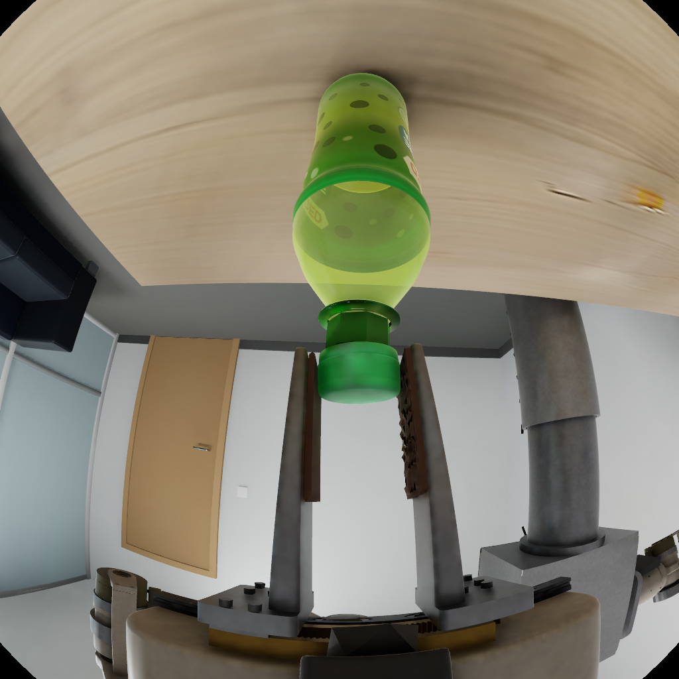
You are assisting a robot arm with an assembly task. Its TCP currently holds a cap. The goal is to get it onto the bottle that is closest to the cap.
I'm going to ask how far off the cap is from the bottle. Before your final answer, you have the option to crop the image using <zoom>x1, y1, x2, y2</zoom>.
<zoom>280, 300, 420, 440</zoom>
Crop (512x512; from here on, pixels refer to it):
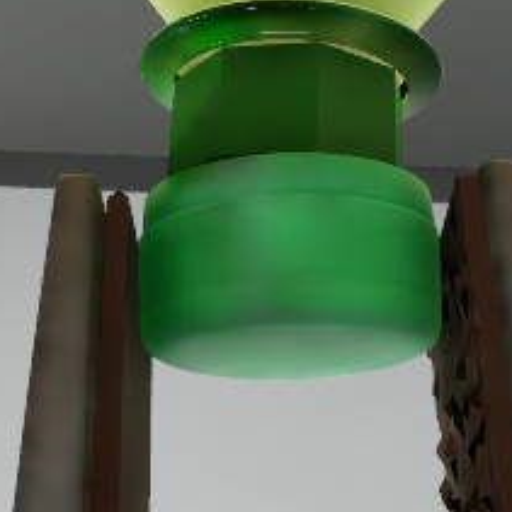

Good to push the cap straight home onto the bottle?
Not yet. Tilt the cap's tail end 4 degrees left, pivoting on its leading end. Then push it straight on.
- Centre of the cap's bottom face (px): (287, 207)
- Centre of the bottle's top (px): (287, 196)
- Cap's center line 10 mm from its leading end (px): (290, 302)
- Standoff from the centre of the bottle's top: 1.4 mm
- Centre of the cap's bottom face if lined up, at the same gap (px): (287, 208)
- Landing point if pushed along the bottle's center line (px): (288, 194)
